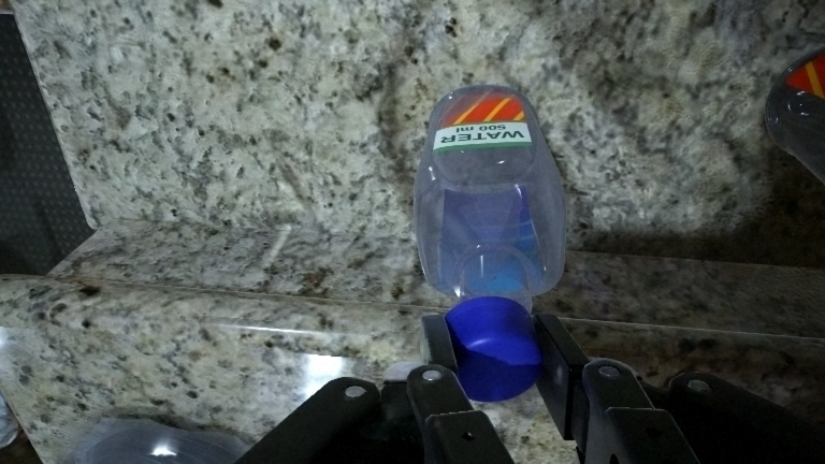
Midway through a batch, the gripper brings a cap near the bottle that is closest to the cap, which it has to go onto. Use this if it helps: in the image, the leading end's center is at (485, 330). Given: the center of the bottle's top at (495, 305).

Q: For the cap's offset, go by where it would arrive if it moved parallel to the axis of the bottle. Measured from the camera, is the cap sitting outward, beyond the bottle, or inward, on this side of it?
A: Inward

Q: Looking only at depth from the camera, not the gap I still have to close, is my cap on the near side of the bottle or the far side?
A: It's on the near side.

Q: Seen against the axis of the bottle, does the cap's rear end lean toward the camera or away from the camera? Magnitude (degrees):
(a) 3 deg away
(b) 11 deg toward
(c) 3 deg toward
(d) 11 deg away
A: a
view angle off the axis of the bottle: 40 deg
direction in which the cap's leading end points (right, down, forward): [-0.03, -0.56, 0.83]

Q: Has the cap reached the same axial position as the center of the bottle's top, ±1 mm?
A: no
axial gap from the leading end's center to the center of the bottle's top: 15 mm
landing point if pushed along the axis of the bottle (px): (484, 301)
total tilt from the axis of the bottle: 8 deg
